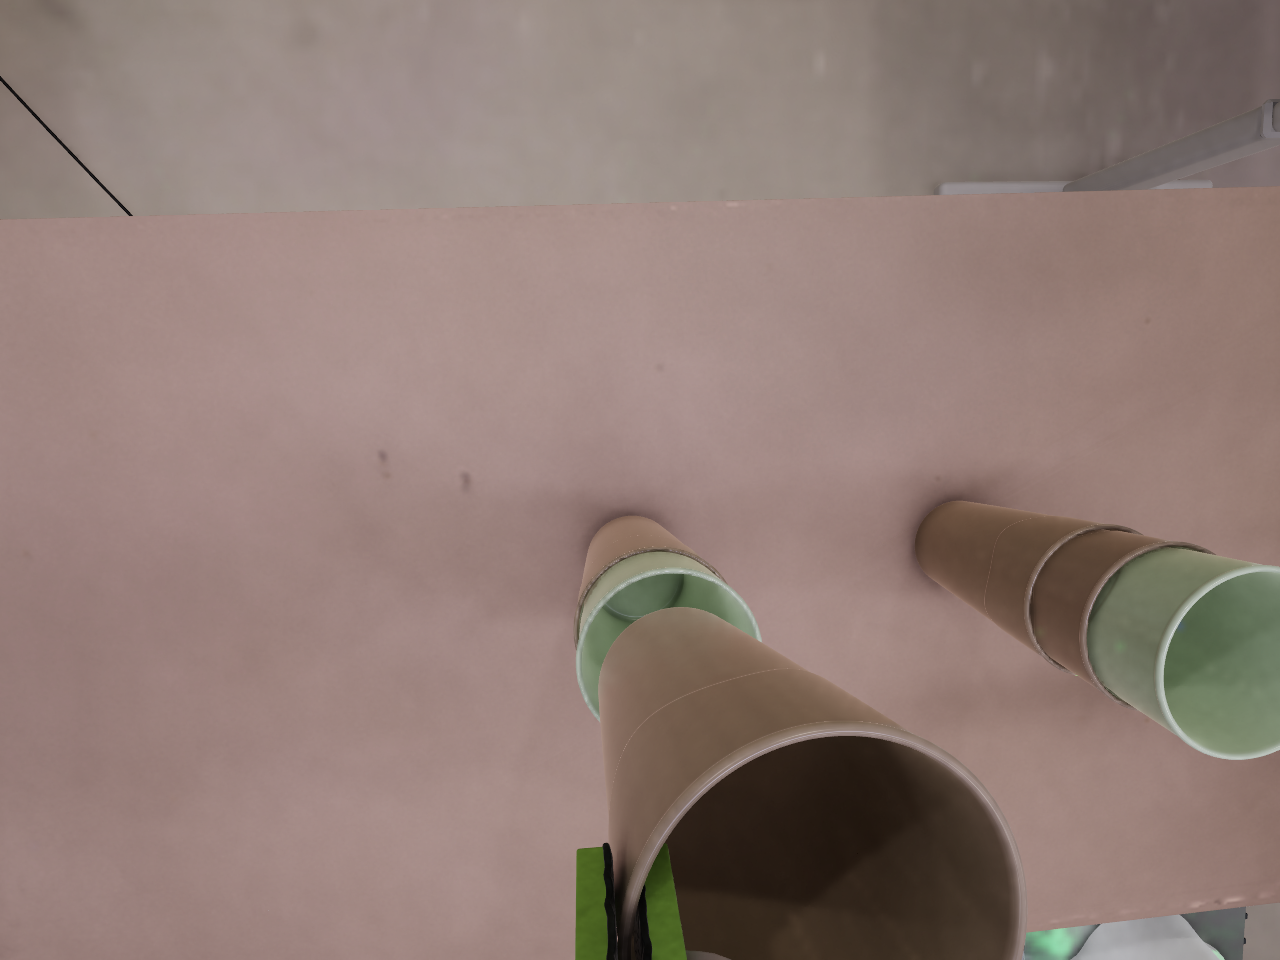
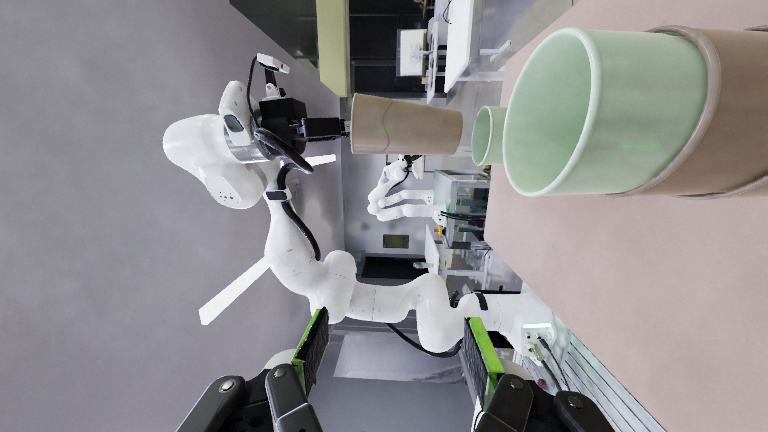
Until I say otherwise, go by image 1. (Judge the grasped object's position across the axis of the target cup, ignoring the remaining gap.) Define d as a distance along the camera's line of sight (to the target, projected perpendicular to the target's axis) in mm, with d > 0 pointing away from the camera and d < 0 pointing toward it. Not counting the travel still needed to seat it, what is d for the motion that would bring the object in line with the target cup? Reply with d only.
4.9
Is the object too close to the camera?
Yes.
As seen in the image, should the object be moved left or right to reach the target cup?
Right
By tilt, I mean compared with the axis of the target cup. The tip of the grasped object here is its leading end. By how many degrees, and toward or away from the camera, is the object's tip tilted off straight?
2.9 degrees, away from the camera.
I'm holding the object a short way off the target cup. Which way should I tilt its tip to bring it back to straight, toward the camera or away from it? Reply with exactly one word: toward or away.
toward
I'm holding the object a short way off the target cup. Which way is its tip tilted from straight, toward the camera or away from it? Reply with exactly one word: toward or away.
away
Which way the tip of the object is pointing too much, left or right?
It points too much to the left.
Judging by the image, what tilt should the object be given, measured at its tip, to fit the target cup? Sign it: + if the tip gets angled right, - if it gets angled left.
4.6°
